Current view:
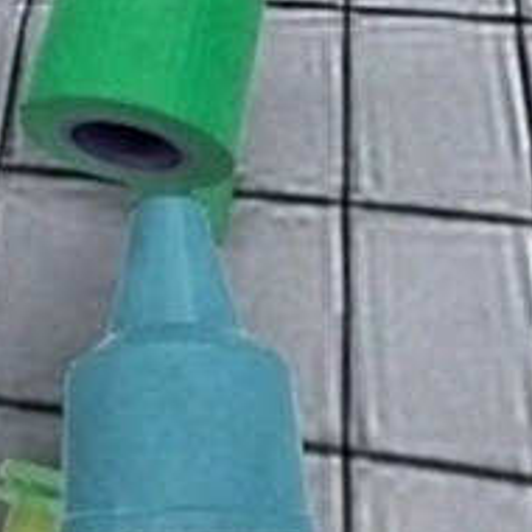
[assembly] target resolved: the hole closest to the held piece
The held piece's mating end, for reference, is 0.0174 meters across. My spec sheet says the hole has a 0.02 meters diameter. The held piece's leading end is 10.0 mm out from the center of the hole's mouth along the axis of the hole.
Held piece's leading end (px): (168, 205)
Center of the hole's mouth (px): (125, 146)
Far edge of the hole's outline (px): (122, 166)
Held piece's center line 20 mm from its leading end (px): (175, 334)
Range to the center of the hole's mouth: 16.6 cm
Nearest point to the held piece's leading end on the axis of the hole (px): (111, 201)
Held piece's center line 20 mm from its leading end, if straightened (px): (142, 332)
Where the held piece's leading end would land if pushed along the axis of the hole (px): (180, 148)
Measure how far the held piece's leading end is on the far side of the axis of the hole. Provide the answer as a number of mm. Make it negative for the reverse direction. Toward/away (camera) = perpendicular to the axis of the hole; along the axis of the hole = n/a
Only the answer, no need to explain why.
-5
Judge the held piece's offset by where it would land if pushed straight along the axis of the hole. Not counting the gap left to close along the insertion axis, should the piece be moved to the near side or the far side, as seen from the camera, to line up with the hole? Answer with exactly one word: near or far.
far
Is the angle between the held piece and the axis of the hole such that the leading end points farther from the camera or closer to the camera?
Farther
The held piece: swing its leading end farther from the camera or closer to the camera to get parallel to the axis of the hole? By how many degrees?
3° closer
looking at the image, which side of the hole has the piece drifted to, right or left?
right
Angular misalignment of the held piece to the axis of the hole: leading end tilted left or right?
Left
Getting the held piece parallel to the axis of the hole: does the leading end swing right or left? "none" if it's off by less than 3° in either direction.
Right
